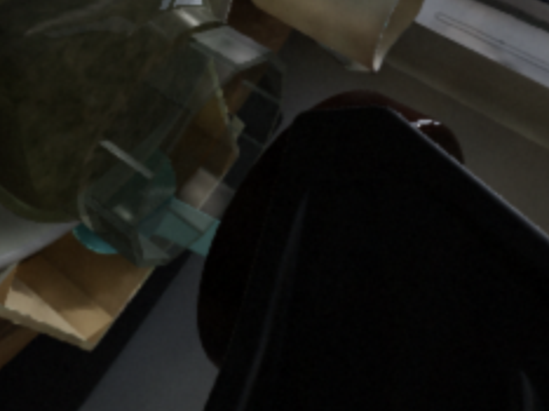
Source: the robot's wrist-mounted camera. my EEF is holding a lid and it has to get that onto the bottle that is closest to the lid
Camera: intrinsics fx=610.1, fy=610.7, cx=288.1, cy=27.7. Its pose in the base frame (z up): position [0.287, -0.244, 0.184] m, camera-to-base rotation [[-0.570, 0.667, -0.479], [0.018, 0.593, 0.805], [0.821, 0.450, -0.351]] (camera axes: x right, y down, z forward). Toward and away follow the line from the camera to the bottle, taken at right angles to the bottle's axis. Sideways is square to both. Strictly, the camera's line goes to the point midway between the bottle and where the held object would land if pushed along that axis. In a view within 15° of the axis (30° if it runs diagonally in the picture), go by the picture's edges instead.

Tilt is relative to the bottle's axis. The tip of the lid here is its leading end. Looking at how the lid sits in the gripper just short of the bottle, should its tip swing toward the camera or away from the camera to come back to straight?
Its tip should swing 20° toward the camera.
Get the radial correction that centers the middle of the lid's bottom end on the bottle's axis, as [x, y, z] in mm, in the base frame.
[-0.7, 0.2, 0.0]
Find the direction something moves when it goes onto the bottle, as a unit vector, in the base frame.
[0.00, 0.00, -1.00]
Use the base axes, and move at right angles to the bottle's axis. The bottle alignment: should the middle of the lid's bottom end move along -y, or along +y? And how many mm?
0.2 mm +y
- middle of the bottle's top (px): (218, 160)
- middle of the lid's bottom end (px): (316, 231)
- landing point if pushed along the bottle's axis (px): (216, 163)
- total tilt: 20 deg
